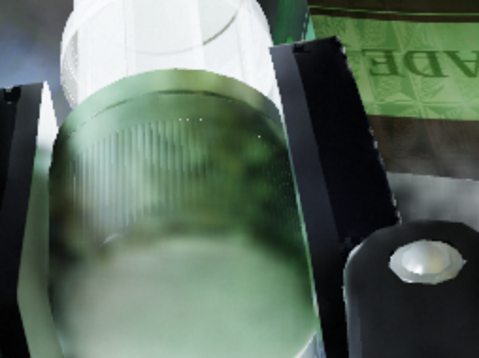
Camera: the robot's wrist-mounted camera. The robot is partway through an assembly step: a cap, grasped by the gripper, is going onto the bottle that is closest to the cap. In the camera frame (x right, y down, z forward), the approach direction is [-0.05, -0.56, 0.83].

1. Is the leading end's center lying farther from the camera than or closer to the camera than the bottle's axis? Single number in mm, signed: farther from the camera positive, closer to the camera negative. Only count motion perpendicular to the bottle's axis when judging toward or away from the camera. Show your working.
Leading end at [173, 160], bottle at [173, 138]
Gap along the axis ≈ 5.0 mm
Pushed straight on, it lands at [170, 126]
Its miss has a component of 12.2 px closer to the camera
Scale that way ≈ 6.92 px/mm
Offset = 12.2 / 6.92 = 1.8 mm
=> -1.8

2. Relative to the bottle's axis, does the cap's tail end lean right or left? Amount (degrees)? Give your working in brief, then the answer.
Leading end at [173, 160]
20 mm back along its center line: [185, 321]
If it were straight, that would be at [187, 323]
The difference has a component of 1.7 px left
At about 11.26 px/mm, that's 1.7 / 11.26 = 0.2 mm
Its tail end leans asin(0.2 / 20) = 1° that way, so its leading end points right
=> 1° left
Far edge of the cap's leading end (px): [180, 245]
